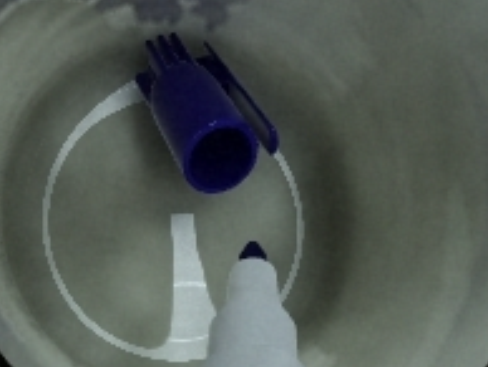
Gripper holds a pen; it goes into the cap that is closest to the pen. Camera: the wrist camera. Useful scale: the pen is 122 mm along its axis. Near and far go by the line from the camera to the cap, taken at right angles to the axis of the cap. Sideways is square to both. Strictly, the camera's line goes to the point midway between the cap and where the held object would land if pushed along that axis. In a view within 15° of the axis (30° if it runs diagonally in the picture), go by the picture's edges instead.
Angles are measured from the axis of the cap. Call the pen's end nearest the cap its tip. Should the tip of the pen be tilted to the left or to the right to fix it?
The tip should be tilted to the left.
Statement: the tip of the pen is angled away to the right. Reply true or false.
true
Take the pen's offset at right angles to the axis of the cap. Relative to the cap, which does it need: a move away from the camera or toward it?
away
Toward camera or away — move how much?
9.8 mm away from the camera.
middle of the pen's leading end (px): [252, 244]
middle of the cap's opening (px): [221, 158]
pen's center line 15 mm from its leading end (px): [252, 311]
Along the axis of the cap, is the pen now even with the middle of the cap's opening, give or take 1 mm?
no
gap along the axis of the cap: 34.6 mm
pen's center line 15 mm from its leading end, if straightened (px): [289, 306]
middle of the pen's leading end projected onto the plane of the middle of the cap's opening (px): [185, 130]
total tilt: 21°
